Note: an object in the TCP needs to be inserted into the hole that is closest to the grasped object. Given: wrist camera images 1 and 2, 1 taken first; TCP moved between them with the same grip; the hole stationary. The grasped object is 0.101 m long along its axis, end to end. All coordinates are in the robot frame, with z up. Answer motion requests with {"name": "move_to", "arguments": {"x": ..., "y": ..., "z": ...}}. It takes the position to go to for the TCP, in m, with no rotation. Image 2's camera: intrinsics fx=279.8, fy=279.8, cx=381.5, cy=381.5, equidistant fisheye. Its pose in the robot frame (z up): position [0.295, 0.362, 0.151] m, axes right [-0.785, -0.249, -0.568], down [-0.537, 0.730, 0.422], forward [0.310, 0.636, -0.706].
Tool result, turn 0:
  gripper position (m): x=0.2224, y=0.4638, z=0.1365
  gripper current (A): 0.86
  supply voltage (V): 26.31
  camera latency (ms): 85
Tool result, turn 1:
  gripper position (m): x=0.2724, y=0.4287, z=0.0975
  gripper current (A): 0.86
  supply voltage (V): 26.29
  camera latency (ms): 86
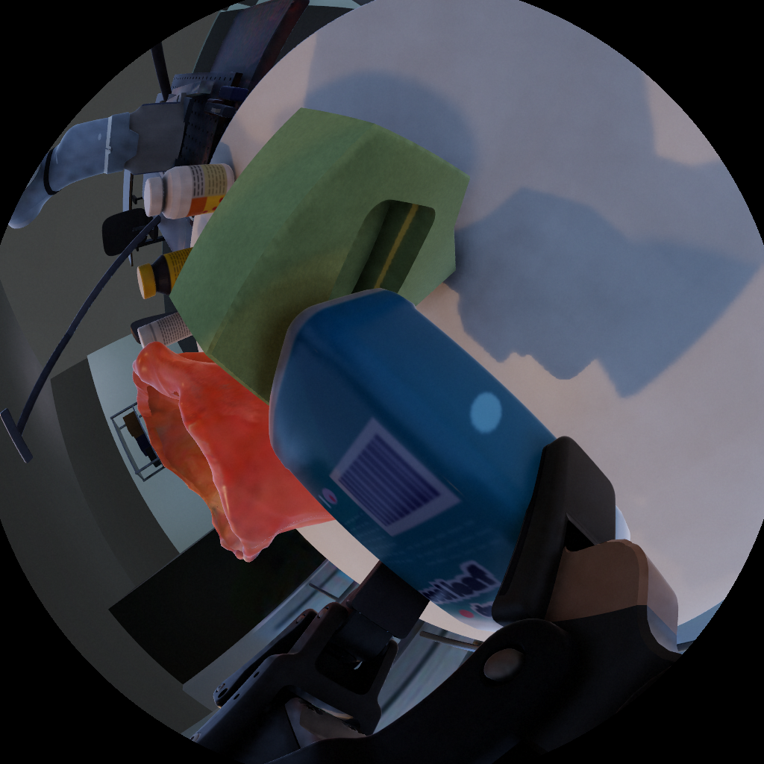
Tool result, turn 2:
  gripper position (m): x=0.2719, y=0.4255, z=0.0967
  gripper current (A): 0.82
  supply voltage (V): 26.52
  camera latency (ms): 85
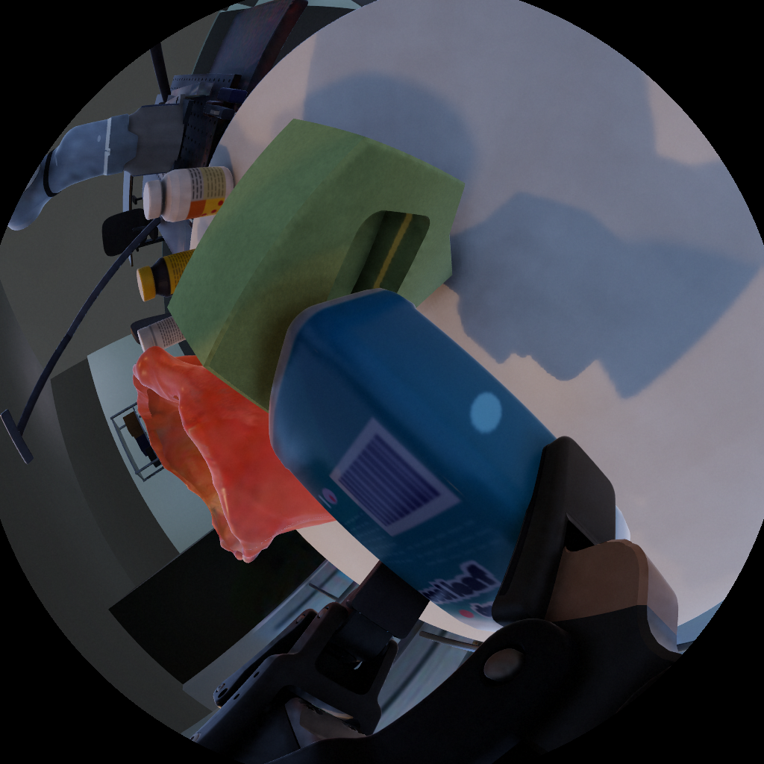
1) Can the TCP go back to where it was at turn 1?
{"name": "move_to", "arguments": {"x": 0.2724, "y": 0.4287, "z": 0.0975}}
